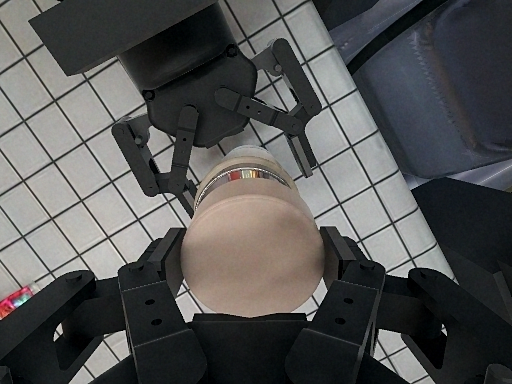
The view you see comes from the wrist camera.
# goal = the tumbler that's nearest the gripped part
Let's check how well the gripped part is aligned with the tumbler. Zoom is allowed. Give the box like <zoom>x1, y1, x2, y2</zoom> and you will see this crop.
<zoom>140, 130, 360, 350</zoom>
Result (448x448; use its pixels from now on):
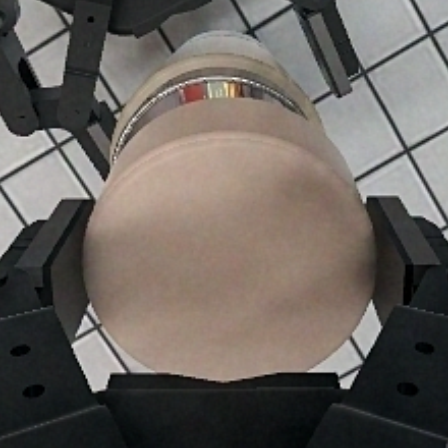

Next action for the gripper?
Swing the gripped part's back end 9° toward the camera, pivoting on its leading end. Shift the gripped part 3 mm left and 7 mm toward the camera. Then guide it straight on.
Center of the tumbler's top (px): (218, 183)
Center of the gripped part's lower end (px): (230, 218)
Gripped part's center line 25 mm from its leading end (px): (229, 273)
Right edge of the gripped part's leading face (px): (358, 220)
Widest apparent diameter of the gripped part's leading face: 255 px
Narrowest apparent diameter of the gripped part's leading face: 228 px
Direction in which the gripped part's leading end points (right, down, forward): [0.00, -0.34, 0.94]
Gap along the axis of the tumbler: 8 mm
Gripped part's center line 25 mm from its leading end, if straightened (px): (231, 256)
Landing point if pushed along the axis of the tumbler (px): (230, 208)
